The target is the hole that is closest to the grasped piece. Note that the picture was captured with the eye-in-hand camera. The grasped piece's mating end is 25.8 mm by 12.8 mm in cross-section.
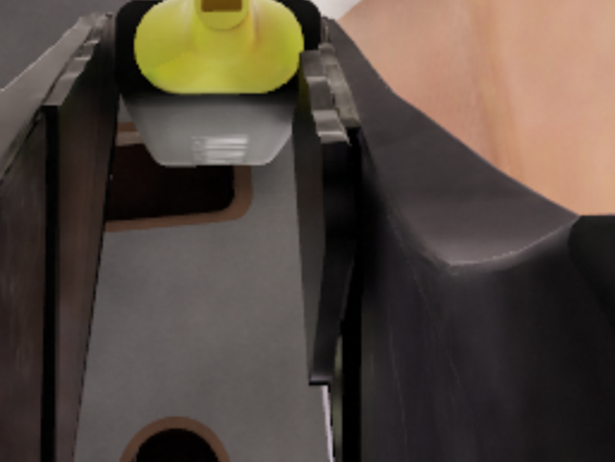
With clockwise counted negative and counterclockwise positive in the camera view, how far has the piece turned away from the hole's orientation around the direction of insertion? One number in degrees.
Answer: -4°
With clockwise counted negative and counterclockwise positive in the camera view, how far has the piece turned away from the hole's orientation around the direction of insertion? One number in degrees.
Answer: -4°
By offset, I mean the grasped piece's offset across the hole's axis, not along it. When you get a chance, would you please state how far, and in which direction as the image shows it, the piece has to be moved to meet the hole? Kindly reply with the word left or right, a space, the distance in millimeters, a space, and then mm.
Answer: left 11.2 mm
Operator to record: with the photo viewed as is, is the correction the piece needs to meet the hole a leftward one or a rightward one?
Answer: Leftward
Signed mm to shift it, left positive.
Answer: 11.2 mm
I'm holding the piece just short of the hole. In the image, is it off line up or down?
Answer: up
